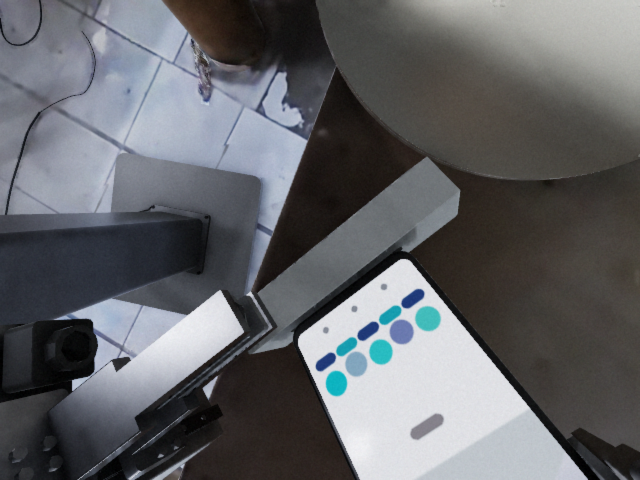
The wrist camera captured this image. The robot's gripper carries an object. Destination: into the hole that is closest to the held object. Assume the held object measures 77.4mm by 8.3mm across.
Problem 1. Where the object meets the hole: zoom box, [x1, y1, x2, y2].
[180, 70, 540, 430]
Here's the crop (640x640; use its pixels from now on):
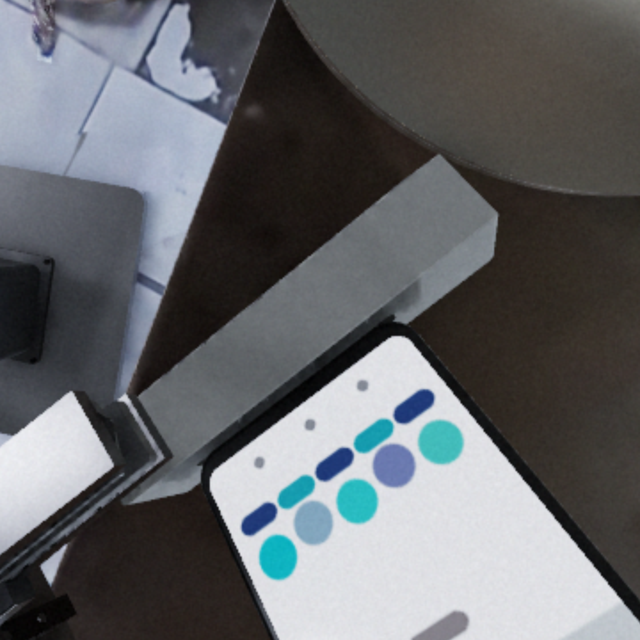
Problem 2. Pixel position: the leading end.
[295, 393]
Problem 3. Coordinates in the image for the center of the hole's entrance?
[294, 392]
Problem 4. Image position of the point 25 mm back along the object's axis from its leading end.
[339, 464]
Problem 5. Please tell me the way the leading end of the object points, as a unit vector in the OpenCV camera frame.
[-0.44, -0.69, 0.57]
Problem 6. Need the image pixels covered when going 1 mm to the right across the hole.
3.2
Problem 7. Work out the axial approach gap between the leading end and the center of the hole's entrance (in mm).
2.4
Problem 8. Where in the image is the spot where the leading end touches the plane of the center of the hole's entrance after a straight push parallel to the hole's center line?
[290, 386]
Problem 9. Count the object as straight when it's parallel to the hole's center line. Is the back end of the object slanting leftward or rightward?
It slants leftward.
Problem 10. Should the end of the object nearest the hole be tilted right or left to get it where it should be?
left
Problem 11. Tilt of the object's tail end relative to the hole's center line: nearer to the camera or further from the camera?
nearer
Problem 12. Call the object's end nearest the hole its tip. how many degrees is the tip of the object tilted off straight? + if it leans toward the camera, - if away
-13°
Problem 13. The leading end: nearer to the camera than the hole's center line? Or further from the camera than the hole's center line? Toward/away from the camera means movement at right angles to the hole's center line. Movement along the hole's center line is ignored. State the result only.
nearer
